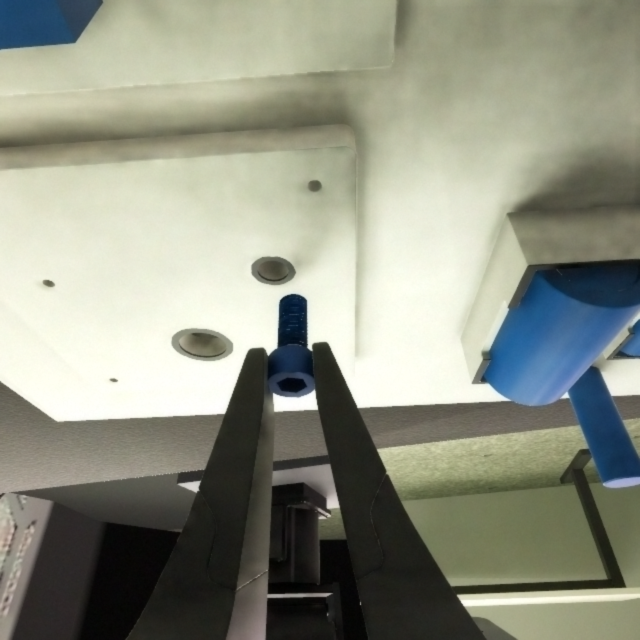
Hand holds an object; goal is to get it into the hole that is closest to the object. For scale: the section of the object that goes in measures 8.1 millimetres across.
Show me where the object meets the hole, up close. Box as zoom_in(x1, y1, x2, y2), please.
zoom_in(230, 230, 400, 400)
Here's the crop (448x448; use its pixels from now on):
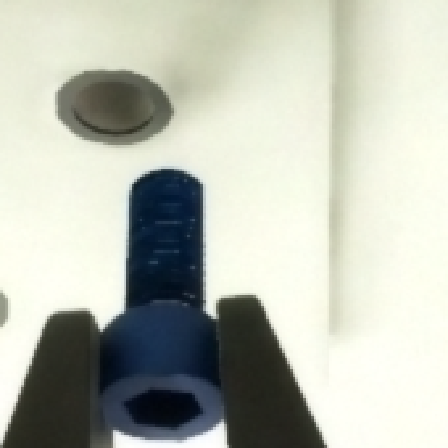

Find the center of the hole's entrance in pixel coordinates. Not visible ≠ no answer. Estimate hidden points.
(113, 109)

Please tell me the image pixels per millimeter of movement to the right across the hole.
9.0

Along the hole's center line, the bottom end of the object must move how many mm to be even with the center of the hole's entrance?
9 mm

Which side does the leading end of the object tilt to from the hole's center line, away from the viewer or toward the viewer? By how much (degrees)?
4.7° away

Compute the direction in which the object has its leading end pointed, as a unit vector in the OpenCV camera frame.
[-0.03, -0.76, 0.65]

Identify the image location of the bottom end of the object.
(166, 190)

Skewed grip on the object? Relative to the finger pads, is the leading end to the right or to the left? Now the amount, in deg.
2.1° right

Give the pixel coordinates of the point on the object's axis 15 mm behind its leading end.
(165, 299)

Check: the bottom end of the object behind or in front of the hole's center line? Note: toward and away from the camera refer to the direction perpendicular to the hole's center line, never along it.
Behind

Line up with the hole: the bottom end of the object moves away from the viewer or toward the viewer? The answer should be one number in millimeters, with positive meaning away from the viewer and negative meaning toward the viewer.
-3

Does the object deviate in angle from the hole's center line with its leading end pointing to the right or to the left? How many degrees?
0.0°

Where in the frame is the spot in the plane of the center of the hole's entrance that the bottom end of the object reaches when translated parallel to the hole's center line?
(167, 131)

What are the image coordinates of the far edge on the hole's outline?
(113, 135)
